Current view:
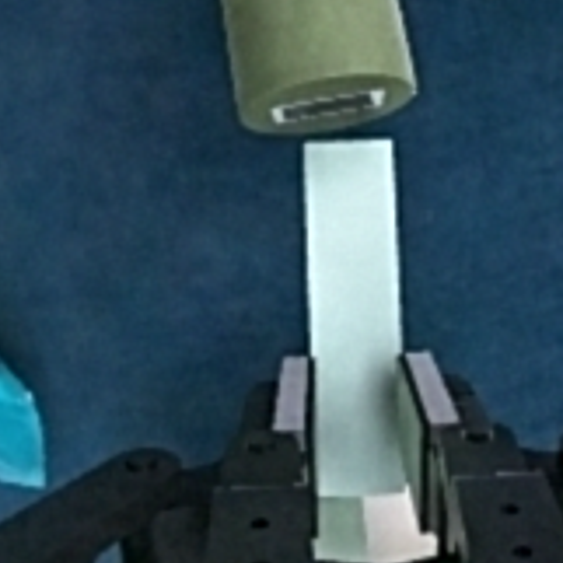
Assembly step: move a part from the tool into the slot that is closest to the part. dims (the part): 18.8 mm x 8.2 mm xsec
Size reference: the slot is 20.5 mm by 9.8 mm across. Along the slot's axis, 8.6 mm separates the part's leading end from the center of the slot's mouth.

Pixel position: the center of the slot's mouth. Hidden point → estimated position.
(328, 106)
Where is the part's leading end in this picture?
(347, 146)
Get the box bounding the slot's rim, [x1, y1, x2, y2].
[280, 91, 375, 120]
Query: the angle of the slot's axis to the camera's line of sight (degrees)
73 deg
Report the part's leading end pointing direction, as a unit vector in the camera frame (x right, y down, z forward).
[-0.04, -0.99, 0.14]
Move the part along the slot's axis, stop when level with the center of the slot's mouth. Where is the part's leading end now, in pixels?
(340, 109)
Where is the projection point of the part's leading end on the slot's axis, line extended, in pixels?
(335, 143)
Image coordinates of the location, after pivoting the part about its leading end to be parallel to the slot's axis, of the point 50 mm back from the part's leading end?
(387, 370)
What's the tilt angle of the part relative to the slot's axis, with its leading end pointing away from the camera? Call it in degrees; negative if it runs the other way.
0
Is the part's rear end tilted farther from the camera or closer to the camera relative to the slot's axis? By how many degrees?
0 deg
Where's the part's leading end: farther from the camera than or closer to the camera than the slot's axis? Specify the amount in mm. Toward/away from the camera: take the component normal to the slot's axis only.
Can't tell exactly from this view: probably between 4 mm closer and 8 mm farther. A closer look or another angle would help.
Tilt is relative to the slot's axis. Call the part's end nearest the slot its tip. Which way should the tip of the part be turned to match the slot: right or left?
Left
